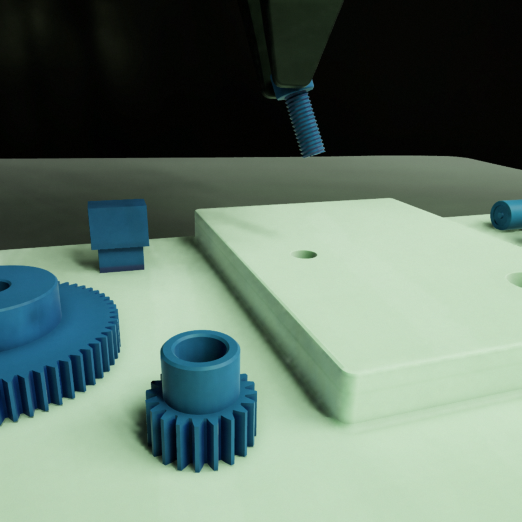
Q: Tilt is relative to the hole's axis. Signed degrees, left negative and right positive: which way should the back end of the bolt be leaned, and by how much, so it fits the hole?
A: +20°

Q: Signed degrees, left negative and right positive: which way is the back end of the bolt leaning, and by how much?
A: -20°

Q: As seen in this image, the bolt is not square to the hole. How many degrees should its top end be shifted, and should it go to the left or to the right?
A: 20 degrees, to the right

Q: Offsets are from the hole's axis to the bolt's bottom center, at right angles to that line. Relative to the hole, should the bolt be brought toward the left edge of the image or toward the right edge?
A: It should be brought toward the left edge.

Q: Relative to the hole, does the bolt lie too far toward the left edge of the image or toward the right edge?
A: It lies too far toward the right edge.

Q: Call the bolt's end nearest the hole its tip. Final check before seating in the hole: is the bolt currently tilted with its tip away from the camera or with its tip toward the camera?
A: It is tilted with its tip 8° toward the camera.

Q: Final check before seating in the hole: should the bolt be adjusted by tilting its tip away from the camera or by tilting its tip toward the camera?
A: It should be adjusted by tilting its tip 8° away from the camera.

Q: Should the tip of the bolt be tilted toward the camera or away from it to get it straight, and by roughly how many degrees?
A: Away from the camera, 8°

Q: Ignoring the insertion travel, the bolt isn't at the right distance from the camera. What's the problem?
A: It's too far from the camera.

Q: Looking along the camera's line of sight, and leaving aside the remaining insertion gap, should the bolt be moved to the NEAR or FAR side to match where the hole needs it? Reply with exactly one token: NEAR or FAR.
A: NEAR
